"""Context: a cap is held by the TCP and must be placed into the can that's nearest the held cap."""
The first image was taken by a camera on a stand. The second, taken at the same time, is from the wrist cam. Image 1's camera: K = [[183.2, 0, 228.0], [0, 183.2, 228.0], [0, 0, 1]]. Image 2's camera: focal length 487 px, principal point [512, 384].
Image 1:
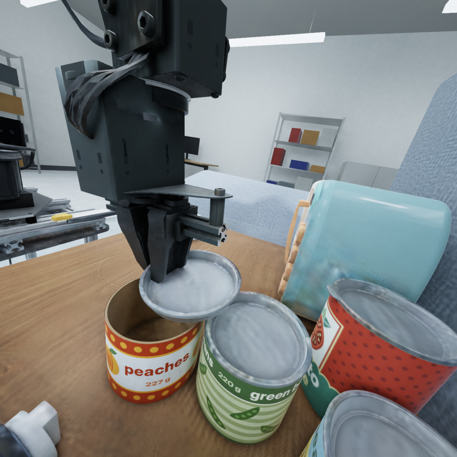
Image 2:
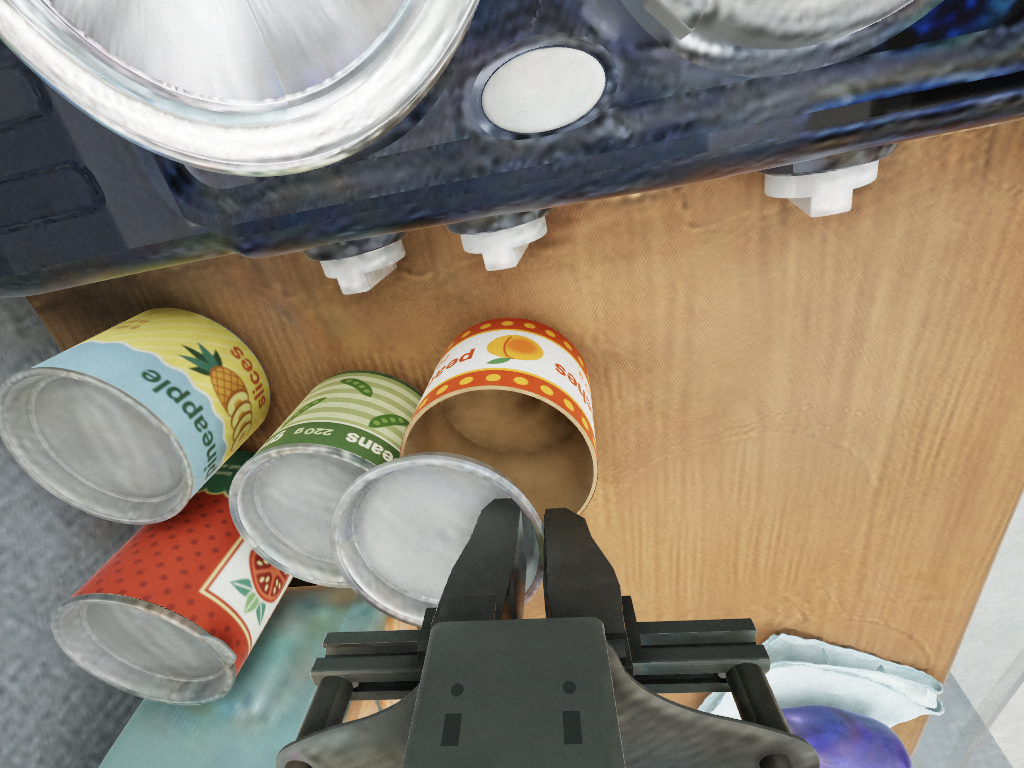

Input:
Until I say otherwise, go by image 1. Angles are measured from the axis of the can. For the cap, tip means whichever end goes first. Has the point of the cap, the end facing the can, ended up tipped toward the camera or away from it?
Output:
Away from it
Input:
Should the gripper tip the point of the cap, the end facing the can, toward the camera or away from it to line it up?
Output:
Toward the camera
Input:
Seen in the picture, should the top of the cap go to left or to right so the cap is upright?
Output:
right
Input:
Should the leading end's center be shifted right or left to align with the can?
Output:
Left
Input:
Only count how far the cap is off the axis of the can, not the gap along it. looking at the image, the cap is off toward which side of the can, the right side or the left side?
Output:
the right side
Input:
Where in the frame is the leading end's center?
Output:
[192, 285]
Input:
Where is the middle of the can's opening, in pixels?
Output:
[160, 300]
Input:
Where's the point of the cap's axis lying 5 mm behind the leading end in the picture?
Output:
[192, 279]
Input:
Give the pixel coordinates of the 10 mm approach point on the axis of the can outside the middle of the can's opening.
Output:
[161, 289]
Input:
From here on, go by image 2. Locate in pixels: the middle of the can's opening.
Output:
[497, 471]
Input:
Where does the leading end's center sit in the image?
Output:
[443, 532]
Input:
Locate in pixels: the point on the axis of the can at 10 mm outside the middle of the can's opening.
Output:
[493, 492]
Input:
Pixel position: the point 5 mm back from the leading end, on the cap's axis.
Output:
[440, 543]
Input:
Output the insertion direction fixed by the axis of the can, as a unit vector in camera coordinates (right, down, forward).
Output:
[0.09, -0.49, 0.87]
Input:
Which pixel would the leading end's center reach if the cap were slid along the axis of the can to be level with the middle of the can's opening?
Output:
[452, 499]
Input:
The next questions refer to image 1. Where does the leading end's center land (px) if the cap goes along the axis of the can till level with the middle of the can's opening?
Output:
[190, 302]
